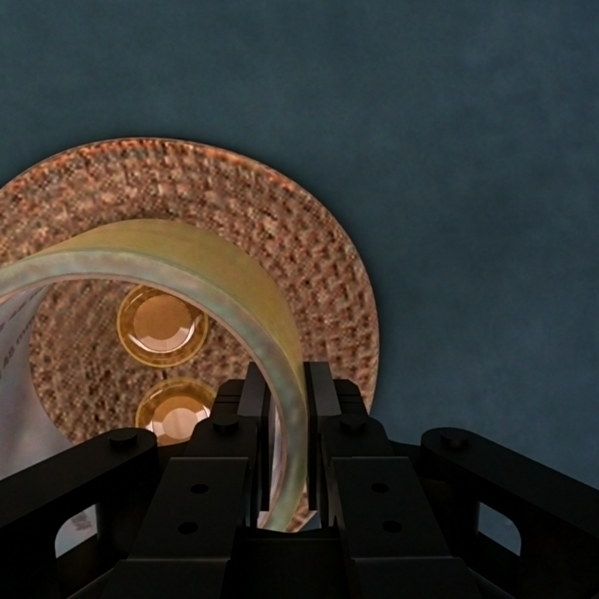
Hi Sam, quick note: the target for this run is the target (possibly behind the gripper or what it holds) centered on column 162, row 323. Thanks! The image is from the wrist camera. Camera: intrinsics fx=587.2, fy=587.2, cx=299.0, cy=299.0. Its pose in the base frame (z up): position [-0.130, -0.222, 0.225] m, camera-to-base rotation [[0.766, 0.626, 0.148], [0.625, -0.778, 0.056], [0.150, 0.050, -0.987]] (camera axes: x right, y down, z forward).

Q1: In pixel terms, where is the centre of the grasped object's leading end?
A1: [156, 364]
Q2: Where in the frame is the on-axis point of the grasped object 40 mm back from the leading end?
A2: [122, 423]
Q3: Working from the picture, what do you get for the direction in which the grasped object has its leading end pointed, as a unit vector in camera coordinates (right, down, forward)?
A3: [-0.03, -0.25, 0.97]
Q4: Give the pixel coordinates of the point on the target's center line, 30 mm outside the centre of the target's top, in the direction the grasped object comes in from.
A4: [153, 333]
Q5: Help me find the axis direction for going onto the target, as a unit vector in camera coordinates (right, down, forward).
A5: [-0.15, -0.05, 0.99]
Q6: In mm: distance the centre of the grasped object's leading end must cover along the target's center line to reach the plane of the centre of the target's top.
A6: Can't tell exactly from nearly end-on: probably 0 to 20 mm. A look from the side would settle it.
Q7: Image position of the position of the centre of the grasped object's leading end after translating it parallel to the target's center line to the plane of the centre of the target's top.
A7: [161, 356]
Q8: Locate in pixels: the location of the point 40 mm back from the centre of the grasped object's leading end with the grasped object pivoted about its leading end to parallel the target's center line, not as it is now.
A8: [141, 390]
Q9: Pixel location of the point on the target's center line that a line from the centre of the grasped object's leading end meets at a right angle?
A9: [157, 328]
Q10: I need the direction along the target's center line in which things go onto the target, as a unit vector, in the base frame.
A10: [0.00, 0.00, -1.00]
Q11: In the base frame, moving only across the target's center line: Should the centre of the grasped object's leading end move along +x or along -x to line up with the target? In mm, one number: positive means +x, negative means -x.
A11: -6.6
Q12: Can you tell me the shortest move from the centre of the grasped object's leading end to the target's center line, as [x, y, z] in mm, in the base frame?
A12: [-6.6, 8.8, 0.0]
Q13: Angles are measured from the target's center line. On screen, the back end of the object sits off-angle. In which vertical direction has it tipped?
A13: Down
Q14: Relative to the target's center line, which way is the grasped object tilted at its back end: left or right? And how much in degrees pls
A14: left, 6.8°
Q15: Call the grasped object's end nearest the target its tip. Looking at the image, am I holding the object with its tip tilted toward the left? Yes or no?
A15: No
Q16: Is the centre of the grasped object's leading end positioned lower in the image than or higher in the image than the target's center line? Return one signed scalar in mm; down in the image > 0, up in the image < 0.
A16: 11.0
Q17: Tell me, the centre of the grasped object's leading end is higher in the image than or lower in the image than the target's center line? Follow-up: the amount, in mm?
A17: lower, 11.0 mm
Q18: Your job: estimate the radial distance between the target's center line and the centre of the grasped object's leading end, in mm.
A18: 11.0 mm
